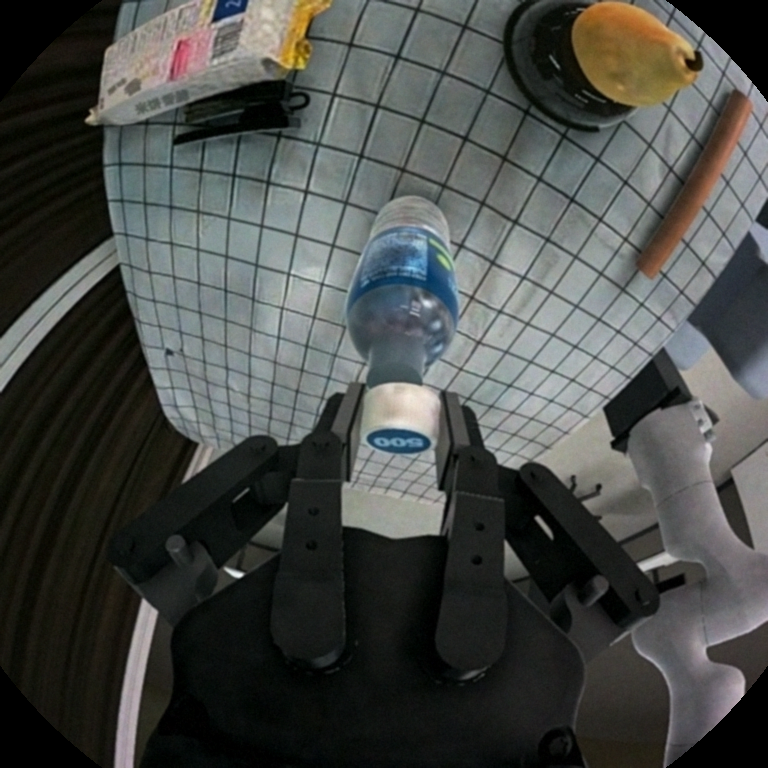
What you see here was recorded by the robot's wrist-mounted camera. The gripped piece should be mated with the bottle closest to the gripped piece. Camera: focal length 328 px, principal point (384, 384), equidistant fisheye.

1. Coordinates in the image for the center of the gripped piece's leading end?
(402, 403)
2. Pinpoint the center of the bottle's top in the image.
(394, 382)
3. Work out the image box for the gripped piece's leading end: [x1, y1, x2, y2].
[363, 382, 440, 421]
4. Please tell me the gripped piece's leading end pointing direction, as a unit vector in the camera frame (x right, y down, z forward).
[0.10, -0.84, 0.54]
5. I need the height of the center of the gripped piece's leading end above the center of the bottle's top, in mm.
13.3 mm
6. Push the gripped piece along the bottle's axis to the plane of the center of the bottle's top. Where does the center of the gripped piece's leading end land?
(404, 380)
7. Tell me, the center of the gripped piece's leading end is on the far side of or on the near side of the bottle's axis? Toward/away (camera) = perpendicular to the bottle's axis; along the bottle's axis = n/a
Near side
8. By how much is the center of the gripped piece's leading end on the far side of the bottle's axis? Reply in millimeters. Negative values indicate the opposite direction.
-2.5
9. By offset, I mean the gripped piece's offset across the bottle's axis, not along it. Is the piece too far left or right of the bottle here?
right
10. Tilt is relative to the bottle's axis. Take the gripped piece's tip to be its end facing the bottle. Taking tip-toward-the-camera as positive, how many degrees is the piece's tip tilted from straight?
10 degrees
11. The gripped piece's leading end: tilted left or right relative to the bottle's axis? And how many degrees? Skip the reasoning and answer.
Left, 1°
